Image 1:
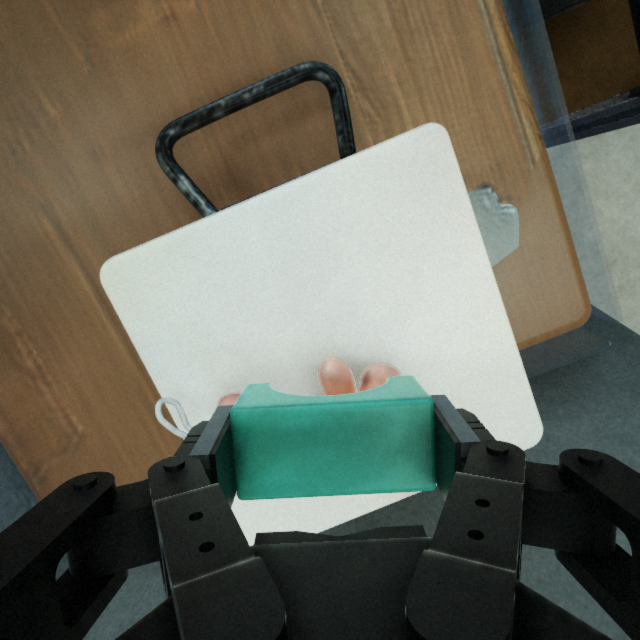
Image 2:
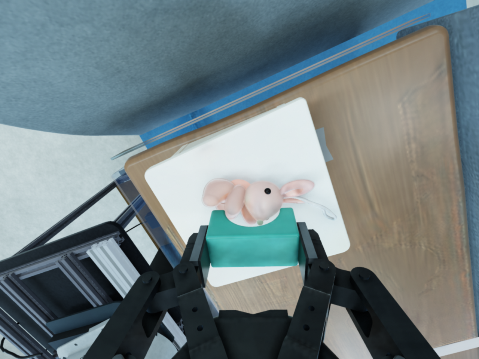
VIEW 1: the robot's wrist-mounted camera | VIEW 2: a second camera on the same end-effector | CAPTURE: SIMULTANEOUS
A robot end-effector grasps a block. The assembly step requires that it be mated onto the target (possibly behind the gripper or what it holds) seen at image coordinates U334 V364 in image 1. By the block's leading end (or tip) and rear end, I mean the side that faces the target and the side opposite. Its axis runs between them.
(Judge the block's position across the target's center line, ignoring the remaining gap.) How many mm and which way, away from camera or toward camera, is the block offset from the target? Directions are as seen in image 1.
8.8 mm away from the camera.
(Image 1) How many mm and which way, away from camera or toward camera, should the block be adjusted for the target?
8.8 mm toward the camera.
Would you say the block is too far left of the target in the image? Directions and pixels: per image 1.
Yes
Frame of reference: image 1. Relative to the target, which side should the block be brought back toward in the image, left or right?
Right
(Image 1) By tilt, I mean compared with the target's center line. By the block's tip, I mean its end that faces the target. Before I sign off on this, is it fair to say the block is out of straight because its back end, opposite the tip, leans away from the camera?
No
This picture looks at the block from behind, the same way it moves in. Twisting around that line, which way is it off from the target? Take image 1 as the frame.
Clockwise.
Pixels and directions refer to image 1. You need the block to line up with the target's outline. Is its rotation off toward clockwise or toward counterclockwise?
It's off toward clockwise.
